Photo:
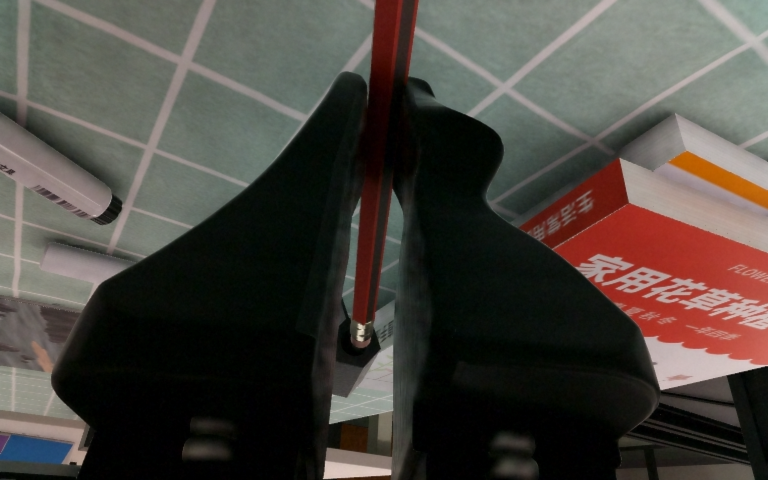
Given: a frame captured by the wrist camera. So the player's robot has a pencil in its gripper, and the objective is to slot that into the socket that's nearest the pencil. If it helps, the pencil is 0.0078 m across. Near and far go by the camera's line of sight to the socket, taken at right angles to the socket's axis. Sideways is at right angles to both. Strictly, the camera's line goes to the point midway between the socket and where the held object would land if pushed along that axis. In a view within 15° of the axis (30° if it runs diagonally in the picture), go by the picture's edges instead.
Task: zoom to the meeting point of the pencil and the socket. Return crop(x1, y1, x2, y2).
crop(310, 290, 410, 390)
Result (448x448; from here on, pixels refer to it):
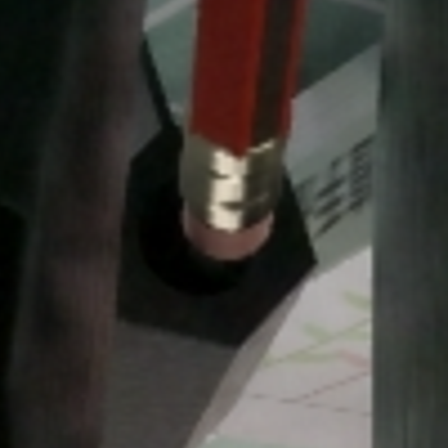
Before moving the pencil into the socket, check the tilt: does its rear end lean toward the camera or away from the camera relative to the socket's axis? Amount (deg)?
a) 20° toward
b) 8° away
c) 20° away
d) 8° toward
b
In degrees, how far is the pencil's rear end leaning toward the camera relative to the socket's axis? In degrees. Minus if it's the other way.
-8
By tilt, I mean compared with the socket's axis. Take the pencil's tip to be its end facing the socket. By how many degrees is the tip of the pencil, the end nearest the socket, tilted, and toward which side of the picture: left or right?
8° to the right
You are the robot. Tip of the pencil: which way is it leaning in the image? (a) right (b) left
a
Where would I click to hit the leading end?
[226, 225]
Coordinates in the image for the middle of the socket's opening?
[201, 232]
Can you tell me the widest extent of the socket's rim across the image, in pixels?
130 px
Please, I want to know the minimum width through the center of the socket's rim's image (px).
122 px
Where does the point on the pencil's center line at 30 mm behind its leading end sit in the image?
[248, 11]
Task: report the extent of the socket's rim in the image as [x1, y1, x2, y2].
[138, 170, 264, 297]
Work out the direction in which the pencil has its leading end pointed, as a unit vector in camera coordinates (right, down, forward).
[-0.09, 0.63, 0.77]
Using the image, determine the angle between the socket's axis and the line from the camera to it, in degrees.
19°
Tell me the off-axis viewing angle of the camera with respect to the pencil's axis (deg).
28°
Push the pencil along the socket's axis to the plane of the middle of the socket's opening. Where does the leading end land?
[222, 234]
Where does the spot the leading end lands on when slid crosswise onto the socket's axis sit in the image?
[205, 223]
